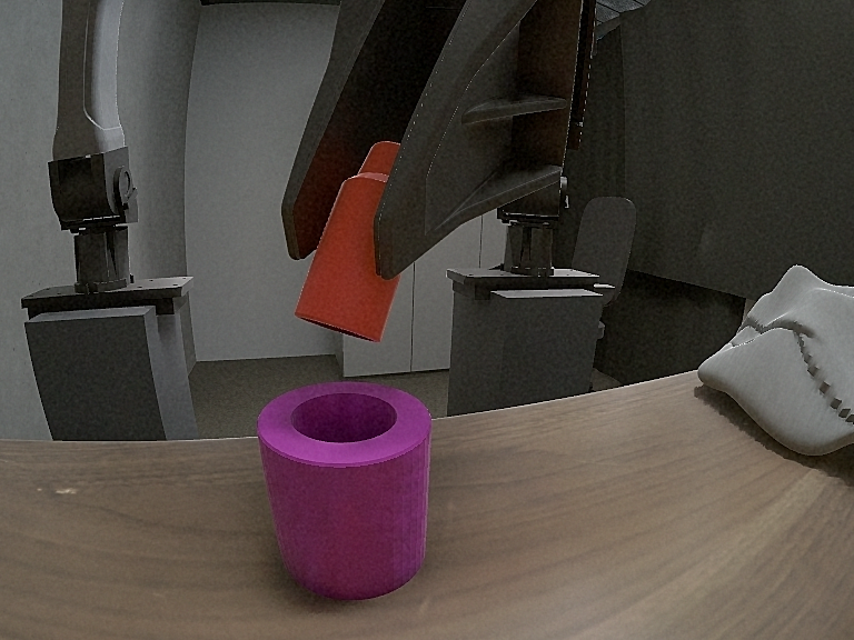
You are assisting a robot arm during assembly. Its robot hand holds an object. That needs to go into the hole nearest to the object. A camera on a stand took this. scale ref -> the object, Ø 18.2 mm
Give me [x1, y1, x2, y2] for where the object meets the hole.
[170, 140, 510, 480]
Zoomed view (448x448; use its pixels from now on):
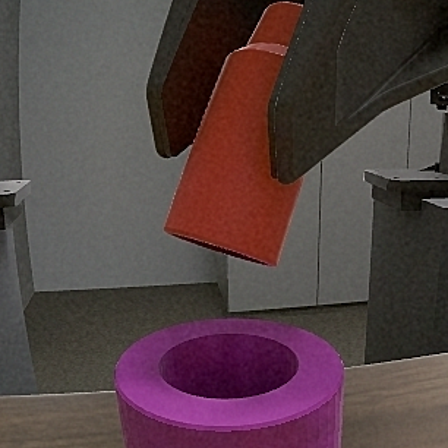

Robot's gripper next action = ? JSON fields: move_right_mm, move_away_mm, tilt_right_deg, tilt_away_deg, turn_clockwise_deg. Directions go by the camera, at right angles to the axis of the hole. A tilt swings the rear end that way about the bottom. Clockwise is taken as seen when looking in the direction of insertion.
{"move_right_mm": 0.8, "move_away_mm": 0.0, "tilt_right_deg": -19, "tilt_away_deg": -19, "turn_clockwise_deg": 0}

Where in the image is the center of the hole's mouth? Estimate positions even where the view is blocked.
(228, 362)

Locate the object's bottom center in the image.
(219, 250)

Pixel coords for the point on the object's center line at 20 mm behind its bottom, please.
(260, 127)

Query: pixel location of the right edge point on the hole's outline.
(298, 359)

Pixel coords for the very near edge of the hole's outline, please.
(230, 399)

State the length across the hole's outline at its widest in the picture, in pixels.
140 px

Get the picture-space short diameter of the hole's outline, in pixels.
65 px

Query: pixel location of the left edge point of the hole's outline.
(158, 364)

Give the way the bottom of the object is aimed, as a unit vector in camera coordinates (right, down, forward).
[-0.28, 0.95, -0.14]

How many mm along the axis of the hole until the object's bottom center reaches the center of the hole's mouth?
19.0 mm

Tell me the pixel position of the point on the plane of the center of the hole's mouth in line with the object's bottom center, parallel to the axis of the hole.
(223, 362)
